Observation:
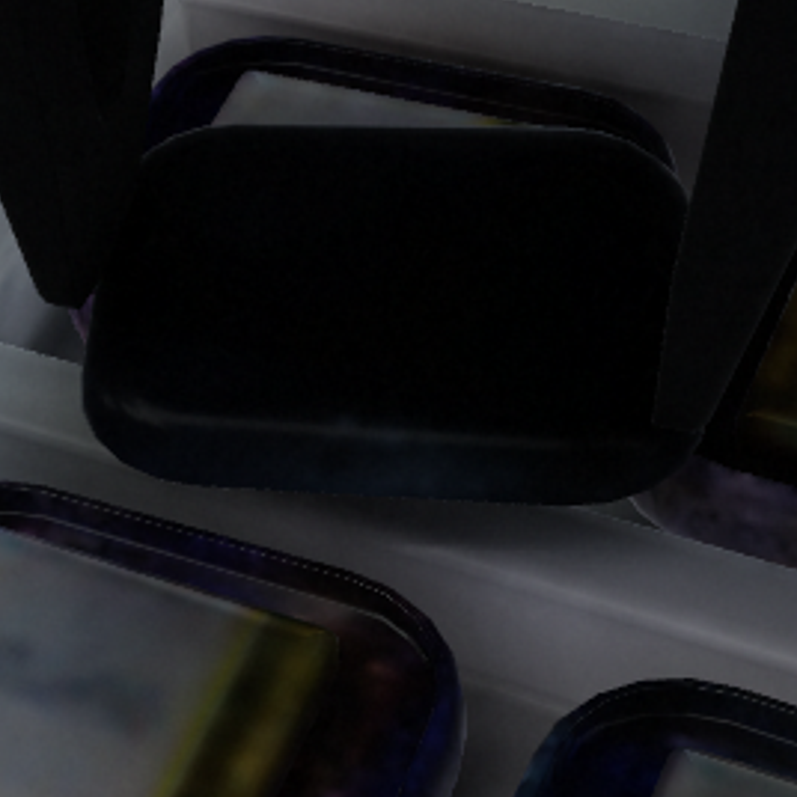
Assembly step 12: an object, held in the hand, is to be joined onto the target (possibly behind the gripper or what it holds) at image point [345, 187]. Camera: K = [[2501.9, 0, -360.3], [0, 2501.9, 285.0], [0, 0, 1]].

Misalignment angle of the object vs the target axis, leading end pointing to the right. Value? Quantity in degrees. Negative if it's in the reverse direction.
-1

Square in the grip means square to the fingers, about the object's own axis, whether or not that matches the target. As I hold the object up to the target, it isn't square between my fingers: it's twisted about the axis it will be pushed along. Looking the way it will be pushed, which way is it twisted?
Counterclockwise

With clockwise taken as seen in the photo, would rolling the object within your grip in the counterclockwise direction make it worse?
Yes

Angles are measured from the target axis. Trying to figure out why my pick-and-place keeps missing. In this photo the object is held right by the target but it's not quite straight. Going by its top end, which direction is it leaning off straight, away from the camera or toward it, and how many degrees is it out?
Toward the camera, 2°

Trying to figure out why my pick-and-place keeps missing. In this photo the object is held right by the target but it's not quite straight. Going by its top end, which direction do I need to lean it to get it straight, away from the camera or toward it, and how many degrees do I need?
Away from the camera, 2°

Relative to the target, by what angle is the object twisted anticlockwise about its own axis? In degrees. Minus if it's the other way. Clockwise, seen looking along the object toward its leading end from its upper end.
18

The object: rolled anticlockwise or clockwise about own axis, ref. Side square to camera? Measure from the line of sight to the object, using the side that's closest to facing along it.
clockwise

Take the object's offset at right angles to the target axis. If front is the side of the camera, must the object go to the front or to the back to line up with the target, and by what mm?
To the back, 19 mm.

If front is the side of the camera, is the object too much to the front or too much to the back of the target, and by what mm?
Too much to the front, 19 mm.

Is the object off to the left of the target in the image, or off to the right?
It's off to the right.

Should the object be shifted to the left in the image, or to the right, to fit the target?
It should be shifted to the left.

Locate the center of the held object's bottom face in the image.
(387, 307)

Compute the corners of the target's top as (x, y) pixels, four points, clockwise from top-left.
(245, 58), (568, 124), (460, 335), (123, 251)

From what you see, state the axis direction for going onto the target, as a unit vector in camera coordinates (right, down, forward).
[0.21, 0.70, 0.68]

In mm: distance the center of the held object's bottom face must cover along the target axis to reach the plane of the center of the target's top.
4 mm

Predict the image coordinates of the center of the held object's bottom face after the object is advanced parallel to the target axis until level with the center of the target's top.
(388, 346)
